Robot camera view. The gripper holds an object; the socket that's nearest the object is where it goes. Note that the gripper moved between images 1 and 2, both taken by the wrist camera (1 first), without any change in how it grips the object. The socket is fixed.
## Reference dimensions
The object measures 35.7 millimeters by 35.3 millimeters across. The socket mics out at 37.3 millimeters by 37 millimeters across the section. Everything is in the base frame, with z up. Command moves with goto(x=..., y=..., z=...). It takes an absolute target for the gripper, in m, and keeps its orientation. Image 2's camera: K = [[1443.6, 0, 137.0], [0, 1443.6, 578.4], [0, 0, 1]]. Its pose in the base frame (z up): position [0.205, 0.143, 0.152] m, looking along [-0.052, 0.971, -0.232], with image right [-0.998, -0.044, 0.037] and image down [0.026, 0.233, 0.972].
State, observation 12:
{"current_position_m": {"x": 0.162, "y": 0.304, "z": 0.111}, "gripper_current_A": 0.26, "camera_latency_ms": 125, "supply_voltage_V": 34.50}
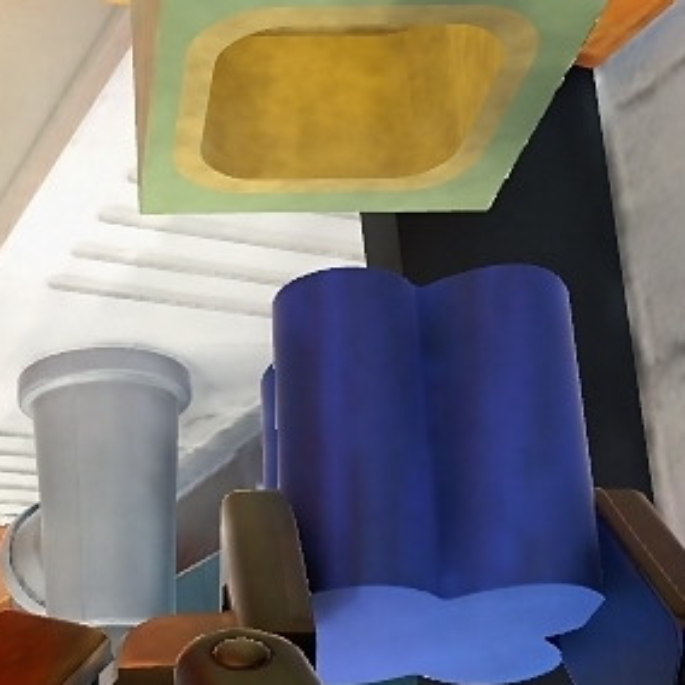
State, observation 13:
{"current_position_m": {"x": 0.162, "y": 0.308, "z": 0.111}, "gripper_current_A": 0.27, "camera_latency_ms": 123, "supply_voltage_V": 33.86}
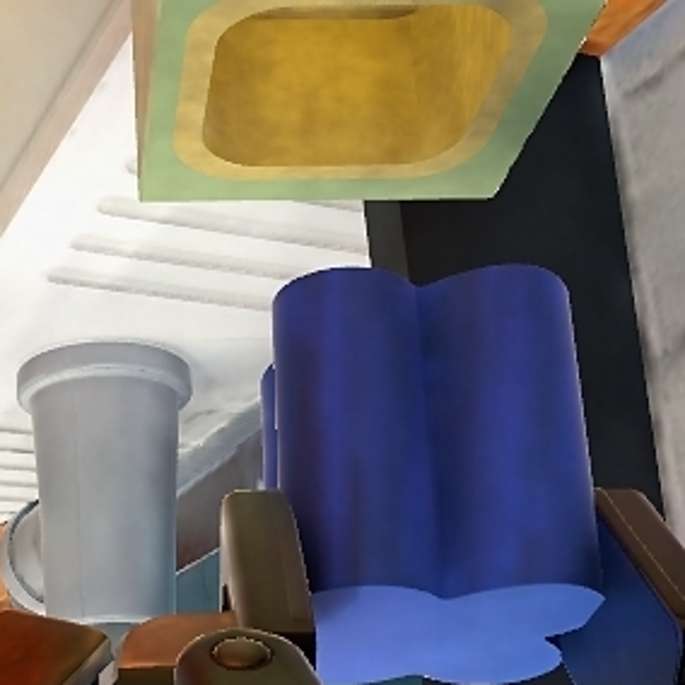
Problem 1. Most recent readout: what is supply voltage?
33.86 V

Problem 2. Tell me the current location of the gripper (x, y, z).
{"x": 0.162, "y": 0.308, "z": 0.111}

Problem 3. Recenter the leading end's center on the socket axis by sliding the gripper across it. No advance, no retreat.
goto(x=0.167, y=0.307, z=0.111)
